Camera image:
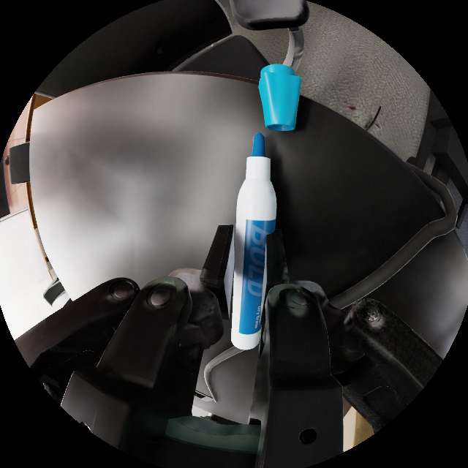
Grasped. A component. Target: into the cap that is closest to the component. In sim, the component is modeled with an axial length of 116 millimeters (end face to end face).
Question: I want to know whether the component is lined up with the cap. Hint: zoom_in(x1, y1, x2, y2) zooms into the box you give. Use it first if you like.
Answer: zoom_in(210, 90, 340, 220)
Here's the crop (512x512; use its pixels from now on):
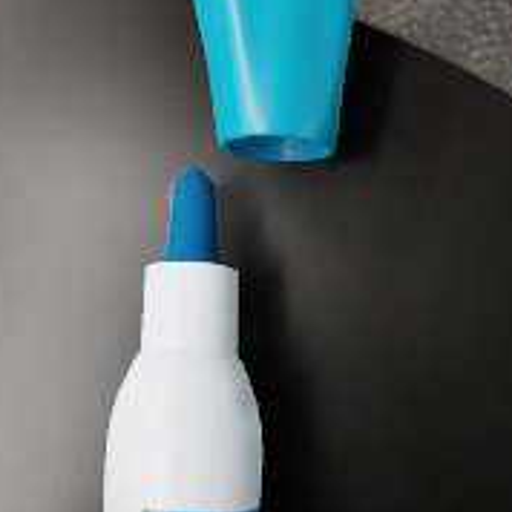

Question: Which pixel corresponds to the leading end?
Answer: (194, 169)

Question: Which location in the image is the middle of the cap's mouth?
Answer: (277, 149)

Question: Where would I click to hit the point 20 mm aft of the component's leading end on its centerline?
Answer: (189, 341)

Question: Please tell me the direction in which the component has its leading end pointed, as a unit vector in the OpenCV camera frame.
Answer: [0.03, -0.96, -0.26]

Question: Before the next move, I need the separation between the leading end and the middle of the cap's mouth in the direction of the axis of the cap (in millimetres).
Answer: 2

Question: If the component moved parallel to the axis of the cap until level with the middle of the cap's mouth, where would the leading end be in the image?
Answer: (194, 153)

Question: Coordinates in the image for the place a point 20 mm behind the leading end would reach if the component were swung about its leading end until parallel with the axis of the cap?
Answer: (191, 342)

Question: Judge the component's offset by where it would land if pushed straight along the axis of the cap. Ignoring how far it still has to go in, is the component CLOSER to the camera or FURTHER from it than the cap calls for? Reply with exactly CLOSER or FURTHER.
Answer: FURTHER

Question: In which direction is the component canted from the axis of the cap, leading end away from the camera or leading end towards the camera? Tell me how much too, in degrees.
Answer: 7.2° away

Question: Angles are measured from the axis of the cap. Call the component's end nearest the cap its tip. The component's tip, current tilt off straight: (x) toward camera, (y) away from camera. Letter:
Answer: y
